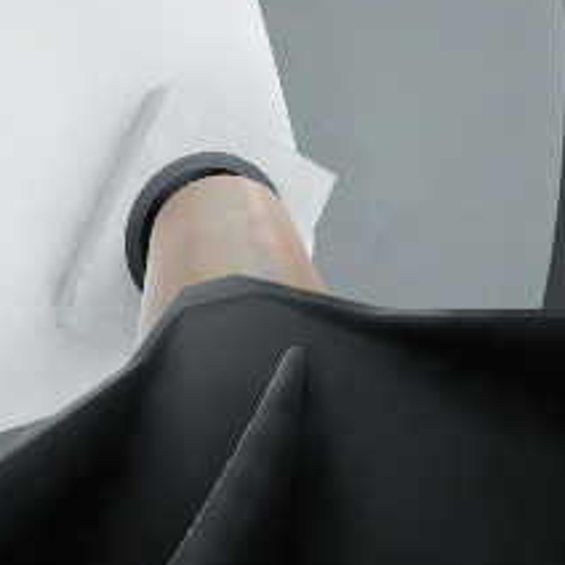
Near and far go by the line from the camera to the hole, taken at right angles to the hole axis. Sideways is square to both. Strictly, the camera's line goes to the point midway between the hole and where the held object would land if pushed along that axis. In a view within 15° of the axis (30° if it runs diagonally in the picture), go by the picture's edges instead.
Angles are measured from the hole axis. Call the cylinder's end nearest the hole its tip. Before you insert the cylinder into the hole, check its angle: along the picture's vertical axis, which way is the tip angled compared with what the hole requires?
Up
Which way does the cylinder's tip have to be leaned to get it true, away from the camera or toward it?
Toward
